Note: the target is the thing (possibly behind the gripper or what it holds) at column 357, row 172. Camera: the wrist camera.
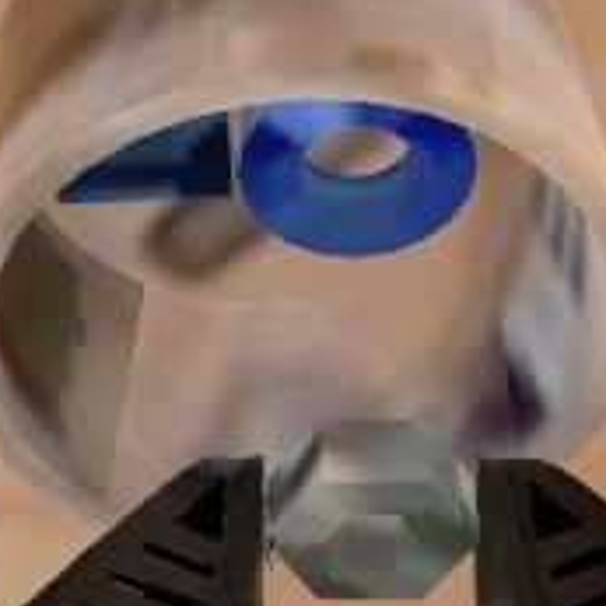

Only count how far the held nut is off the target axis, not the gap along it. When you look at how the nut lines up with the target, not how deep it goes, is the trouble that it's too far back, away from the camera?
Yes
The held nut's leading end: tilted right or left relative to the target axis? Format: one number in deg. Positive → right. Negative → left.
1
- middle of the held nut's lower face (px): (370, 480)
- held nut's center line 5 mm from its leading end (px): (373, 543)
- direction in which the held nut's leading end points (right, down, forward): [0.00, -0.66, 0.75]
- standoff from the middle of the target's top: 19.1 mm
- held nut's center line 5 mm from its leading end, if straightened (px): (374, 543)
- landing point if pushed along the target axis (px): (358, 269)
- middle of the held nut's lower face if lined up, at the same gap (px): (370, 383)
